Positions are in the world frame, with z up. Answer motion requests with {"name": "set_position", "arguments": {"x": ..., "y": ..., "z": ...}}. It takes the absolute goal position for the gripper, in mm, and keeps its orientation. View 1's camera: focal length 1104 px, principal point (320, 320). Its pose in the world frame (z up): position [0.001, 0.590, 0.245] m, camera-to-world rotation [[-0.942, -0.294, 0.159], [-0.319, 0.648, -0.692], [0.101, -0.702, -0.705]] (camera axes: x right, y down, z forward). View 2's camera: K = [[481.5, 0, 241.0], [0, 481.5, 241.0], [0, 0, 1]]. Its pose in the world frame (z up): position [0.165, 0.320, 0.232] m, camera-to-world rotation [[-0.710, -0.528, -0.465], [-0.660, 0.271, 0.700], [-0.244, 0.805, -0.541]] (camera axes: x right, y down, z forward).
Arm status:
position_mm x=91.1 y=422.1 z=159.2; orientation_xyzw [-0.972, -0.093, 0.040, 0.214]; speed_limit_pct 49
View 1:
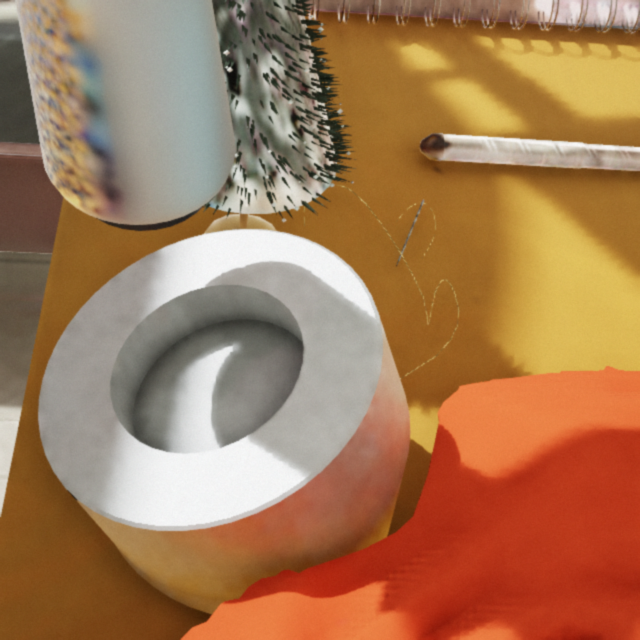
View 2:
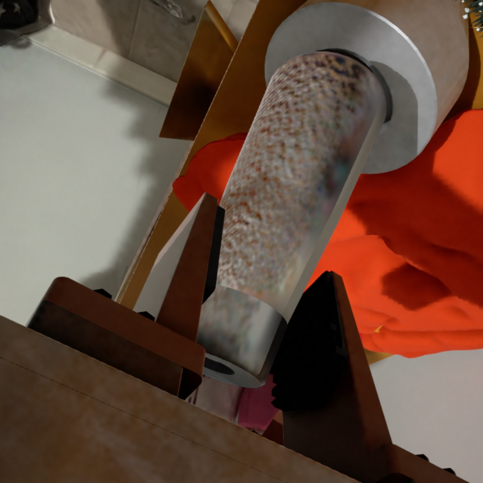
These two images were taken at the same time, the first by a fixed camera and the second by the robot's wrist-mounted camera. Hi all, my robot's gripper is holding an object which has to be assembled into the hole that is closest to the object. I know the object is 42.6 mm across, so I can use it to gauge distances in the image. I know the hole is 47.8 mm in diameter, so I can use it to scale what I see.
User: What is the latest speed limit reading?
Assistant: 49%
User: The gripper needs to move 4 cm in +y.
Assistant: {"name": "set_position", "arguments": {"x": 91.1, "y": 462.1, "z": 159.2}}
